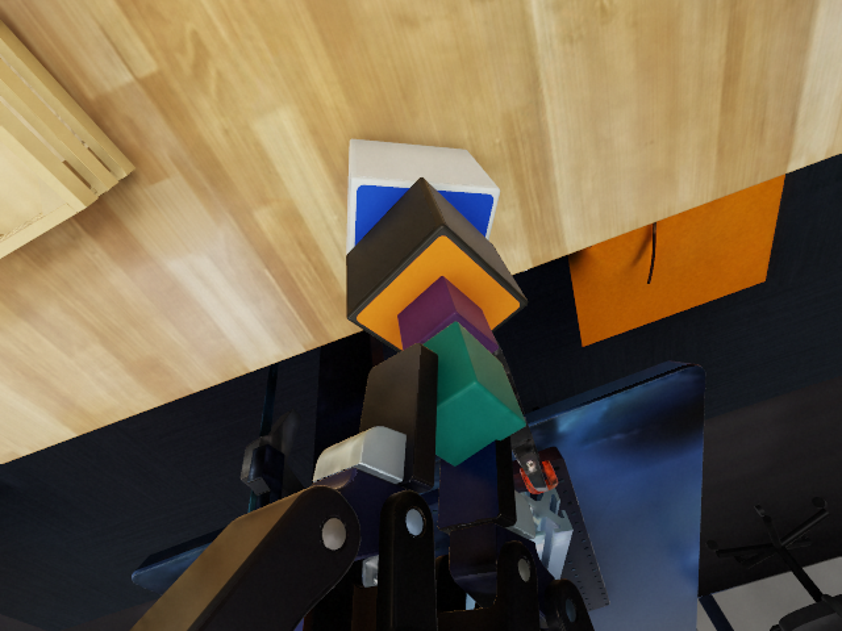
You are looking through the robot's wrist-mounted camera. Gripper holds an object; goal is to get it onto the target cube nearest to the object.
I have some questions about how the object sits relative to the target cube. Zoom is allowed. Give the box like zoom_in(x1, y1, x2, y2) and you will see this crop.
zoom_in(330, 210, 600, 480)
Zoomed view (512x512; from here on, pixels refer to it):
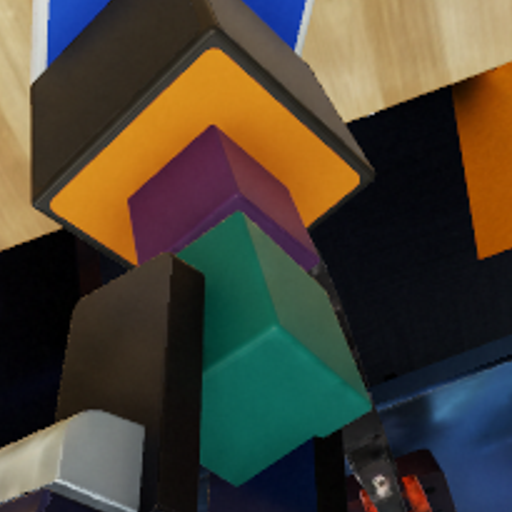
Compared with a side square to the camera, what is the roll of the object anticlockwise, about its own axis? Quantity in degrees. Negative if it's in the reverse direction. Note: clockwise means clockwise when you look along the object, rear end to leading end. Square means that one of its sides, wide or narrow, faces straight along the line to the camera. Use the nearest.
26.8
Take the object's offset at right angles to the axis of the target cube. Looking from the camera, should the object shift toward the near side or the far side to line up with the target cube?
Far side
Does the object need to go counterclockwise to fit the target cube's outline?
Yes
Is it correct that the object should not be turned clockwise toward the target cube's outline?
Yes
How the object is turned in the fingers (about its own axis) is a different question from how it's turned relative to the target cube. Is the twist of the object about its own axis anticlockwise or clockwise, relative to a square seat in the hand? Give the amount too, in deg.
clockwise, 5.5 deg
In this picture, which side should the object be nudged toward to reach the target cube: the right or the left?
It should be nudged toward the right.
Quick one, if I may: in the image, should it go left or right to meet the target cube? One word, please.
right
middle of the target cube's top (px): (231, 270)
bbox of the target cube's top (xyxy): [136, 192, 323, 337]
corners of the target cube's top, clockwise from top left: (136, 277), (238, 192), (323, 262), (226, 337)
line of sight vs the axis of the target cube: 42.7 deg
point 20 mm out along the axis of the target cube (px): (255, 347)
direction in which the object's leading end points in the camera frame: [-0.13, -0.60, 0.79]
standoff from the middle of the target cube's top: 16.3 mm
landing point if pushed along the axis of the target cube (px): (205, 231)
